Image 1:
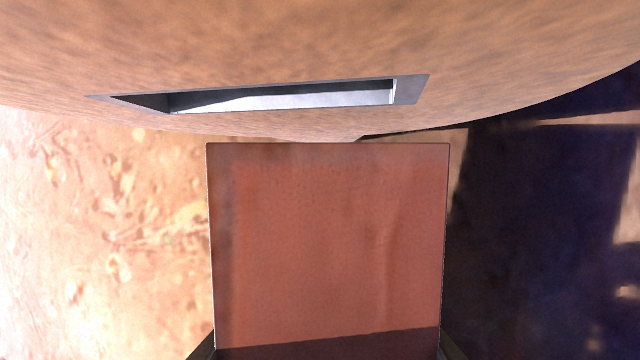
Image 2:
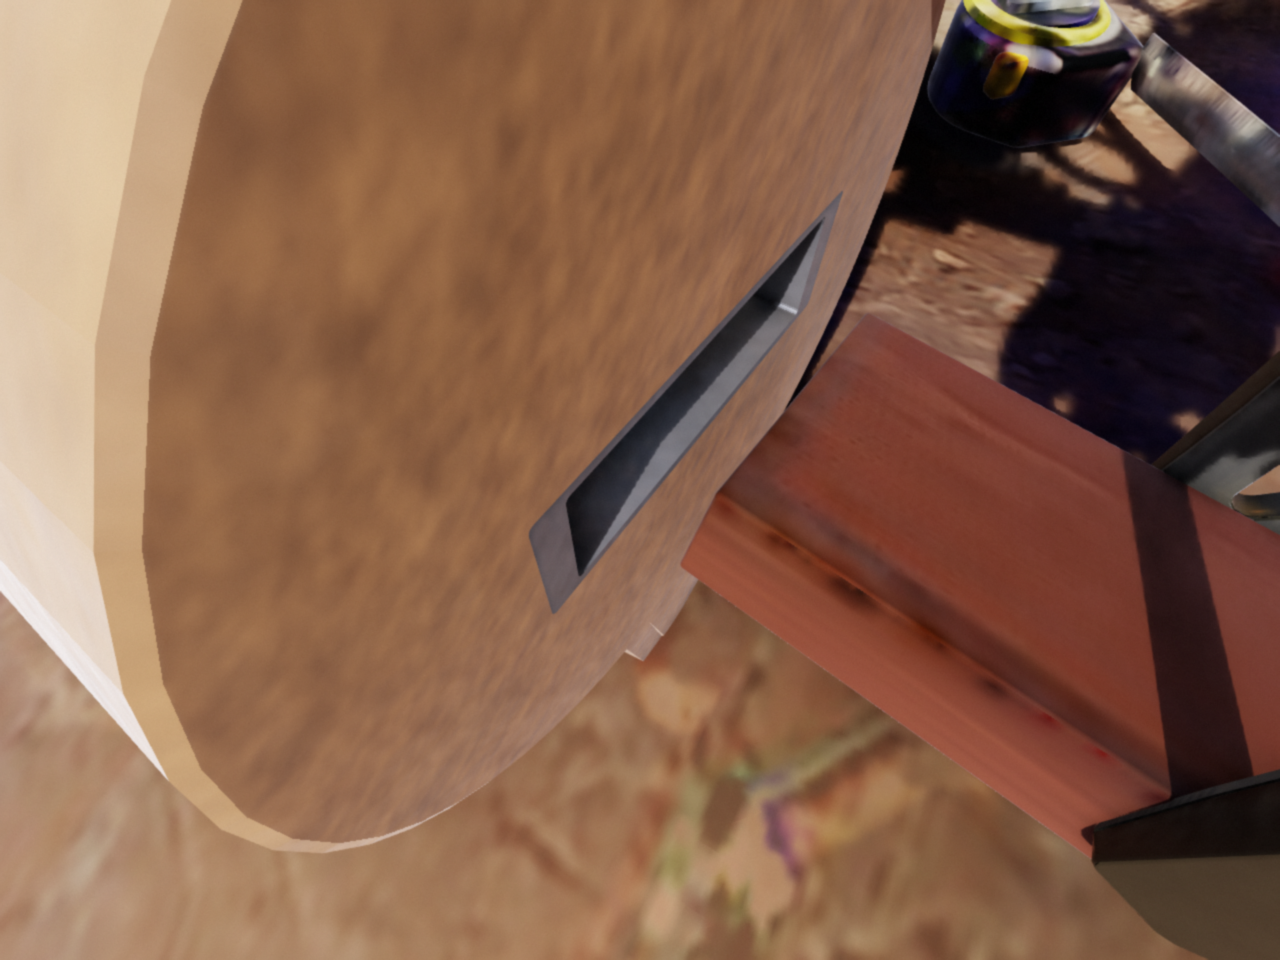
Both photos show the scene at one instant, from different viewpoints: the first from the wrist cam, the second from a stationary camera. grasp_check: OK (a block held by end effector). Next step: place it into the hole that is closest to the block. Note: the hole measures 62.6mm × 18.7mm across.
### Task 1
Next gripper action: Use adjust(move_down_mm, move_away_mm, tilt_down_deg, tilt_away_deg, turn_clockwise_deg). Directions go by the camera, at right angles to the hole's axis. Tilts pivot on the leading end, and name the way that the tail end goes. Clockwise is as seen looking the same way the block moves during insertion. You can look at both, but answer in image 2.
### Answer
adjust(-0.8, -21.6, -5, -4, -12)
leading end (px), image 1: (326, 142)
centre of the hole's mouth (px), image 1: (255, 100)
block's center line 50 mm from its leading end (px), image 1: (326, 308)
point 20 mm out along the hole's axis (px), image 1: (255, 186)
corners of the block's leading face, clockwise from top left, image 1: (203, 142), (452, 142), (426, 142), (227, 142)
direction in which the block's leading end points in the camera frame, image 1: [0.00, -0.99, -0.13]
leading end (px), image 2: (784, 422)
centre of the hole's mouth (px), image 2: (713, 381)
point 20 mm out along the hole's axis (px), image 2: (846, 447)
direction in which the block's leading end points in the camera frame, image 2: [-0.80, -0.55, 0.23]
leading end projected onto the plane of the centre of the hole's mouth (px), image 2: (742, 401)
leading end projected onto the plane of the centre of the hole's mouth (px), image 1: (327, 113)
